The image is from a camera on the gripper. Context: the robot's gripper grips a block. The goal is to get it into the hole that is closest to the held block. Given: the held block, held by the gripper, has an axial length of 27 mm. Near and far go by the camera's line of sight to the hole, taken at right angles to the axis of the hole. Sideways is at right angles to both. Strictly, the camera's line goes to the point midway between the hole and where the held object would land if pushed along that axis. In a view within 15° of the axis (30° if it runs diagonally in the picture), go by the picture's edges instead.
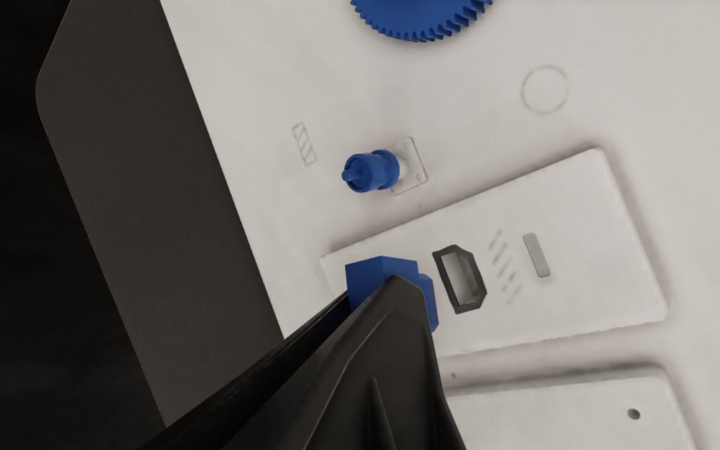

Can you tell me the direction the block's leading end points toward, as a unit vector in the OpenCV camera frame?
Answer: [0.62, 0.14, 0.77]
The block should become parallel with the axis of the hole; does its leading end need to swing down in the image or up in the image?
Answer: Up
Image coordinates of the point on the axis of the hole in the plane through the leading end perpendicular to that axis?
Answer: (413, 307)
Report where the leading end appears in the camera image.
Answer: (423, 303)
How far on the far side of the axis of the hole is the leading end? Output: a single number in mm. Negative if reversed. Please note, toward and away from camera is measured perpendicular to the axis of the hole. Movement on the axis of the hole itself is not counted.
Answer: -4.0
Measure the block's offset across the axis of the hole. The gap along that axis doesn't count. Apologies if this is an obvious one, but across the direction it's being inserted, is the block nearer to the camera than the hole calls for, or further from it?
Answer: nearer
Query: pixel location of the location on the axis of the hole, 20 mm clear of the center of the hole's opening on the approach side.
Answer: (432, 295)
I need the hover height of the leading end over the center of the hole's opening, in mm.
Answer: 31.7 mm
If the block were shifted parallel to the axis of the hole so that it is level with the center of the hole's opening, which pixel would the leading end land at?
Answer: (470, 274)
